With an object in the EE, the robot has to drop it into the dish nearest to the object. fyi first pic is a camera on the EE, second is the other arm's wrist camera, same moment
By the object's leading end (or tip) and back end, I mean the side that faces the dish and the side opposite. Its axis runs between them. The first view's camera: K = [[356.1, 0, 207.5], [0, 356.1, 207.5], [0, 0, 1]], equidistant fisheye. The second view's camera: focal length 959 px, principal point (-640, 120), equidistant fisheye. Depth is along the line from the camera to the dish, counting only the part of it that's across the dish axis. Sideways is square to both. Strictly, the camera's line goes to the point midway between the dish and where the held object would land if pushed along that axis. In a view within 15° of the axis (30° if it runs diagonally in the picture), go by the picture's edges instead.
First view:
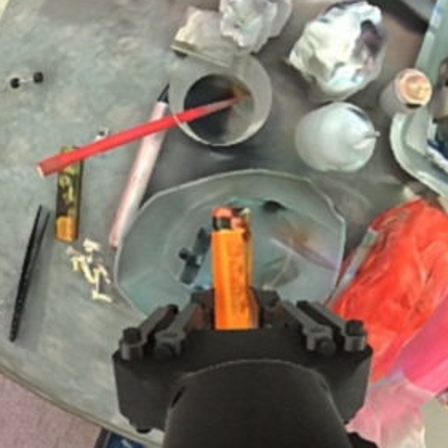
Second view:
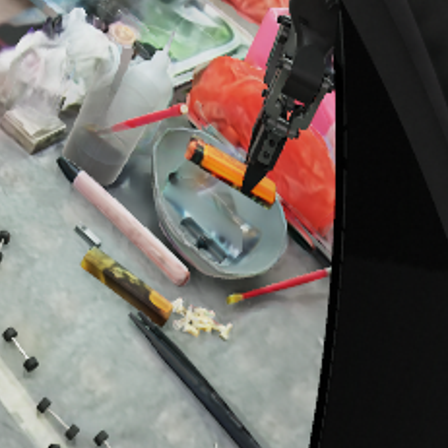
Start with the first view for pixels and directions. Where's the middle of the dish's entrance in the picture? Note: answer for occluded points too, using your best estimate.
(230, 262)

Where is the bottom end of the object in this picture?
(231, 269)

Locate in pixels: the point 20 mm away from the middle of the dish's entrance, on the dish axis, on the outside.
(232, 271)

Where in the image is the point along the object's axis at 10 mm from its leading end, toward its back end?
(232, 274)

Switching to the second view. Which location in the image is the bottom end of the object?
(228, 176)

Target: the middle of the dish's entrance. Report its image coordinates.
(218, 197)

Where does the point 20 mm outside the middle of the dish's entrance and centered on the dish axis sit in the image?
(230, 176)

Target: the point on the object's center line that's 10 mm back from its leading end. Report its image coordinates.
(234, 166)

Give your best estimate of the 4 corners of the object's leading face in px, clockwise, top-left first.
(187, 142), (271, 194), (269, 211), (183, 158)

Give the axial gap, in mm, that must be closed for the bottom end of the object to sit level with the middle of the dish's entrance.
20 mm

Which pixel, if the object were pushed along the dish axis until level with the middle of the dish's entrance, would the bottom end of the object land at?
(216, 196)

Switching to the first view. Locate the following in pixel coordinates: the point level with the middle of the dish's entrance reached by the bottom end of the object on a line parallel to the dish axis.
(230, 260)

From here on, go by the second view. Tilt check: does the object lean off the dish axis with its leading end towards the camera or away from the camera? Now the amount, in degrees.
0 degrees
